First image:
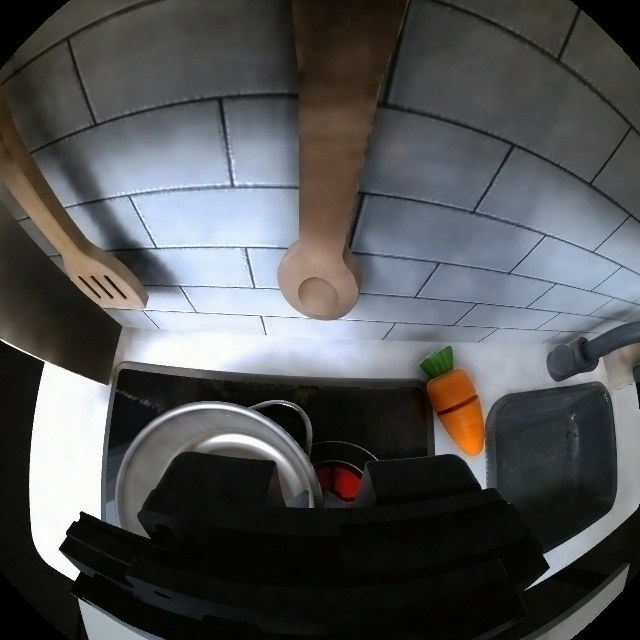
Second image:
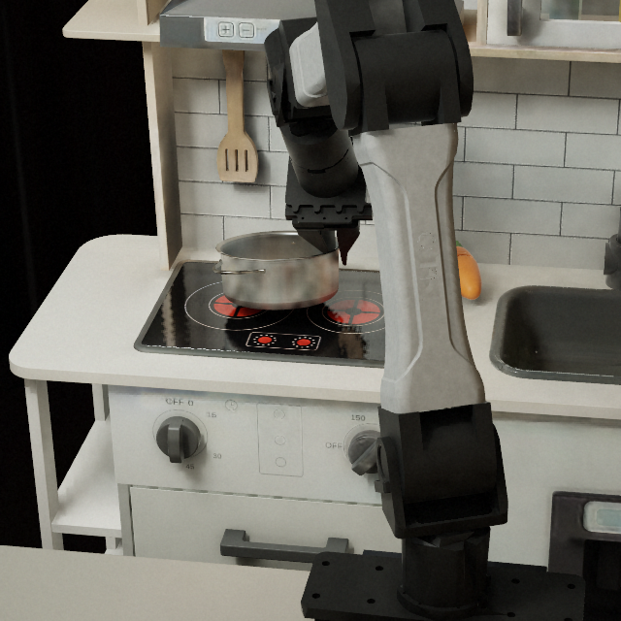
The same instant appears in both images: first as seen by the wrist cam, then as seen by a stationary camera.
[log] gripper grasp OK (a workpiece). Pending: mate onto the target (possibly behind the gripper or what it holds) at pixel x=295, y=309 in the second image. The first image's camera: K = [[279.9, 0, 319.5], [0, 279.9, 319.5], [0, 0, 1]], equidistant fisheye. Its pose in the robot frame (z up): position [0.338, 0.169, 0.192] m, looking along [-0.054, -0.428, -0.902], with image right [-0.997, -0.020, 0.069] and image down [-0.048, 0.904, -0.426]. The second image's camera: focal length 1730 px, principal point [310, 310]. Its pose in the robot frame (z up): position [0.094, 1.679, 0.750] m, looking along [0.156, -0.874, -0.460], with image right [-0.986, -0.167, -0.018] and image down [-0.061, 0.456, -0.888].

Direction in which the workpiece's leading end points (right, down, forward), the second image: [0.03, 0.96, 0.27]
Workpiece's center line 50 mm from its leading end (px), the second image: [279, 247]
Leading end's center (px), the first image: [232, 505]
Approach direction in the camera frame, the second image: [0.02, 0.89, 0.46]
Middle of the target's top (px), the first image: [254, 500]
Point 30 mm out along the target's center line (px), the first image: [247, 508]
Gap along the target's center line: 13.5 mm
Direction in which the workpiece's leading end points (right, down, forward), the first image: [-0.02, 0.60, 0.80]
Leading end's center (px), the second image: [281, 297]
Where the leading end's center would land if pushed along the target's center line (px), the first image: [236, 502]
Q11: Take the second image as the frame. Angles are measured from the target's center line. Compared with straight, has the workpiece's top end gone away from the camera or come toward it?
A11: Away
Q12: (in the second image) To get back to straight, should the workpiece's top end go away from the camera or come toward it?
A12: Toward
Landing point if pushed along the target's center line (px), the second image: [281, 309]
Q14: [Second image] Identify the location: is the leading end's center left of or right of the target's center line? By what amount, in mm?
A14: Left, 13.6 mm
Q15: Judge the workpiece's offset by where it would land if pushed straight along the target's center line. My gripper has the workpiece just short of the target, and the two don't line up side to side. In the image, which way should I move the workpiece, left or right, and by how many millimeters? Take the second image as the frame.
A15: Right, 13.6 mm
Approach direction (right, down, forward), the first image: [-0.07, 0.43, 0.90]
